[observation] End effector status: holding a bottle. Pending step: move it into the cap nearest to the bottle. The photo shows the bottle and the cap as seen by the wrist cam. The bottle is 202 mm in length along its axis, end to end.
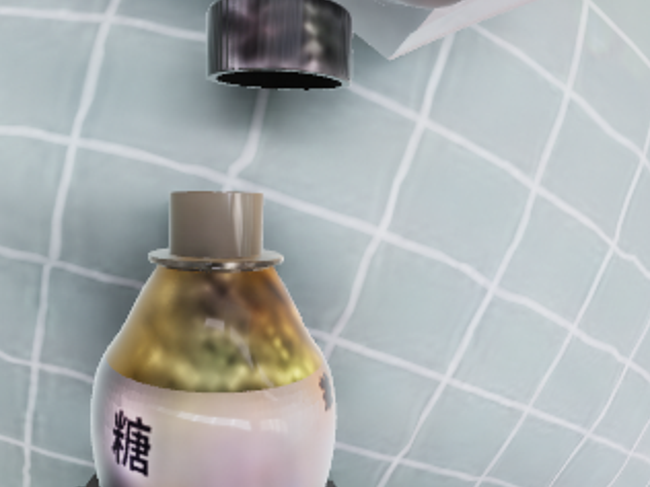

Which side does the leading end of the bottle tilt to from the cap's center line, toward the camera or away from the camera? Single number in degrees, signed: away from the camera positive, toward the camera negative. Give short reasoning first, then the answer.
Leading end at [216, 191]
50 mm back along its center line: [214, 388]
If it were straight, that would be at [214, 379]
The difference has a component of 10.0 px toward the camera
At about 1.87 px/mm, that's 10.0 / 1.87 = 5.3 mm
Its tail end leans asin(5.3 / 50) = 6° that way, so its leading end points away from the camera
Answer: 6

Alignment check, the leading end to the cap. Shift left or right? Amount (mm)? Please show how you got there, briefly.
Leading end at [216, 191], cap at [278, 80]
Gap along the axis ≈ 26.6 mm
Pushed straight in, it lands at [217, 80]
Its miss has a component of 61.9 px left
Scale that way ≈ 4.54 px/mm
Offset = 61.9 / 4.54 = 13.6 mm
Answer: Right, 13.6 mm
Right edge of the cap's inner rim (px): [341, 85]
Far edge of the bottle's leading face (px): [219, 192]
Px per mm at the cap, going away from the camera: 0.7
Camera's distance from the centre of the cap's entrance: 10.8 cm
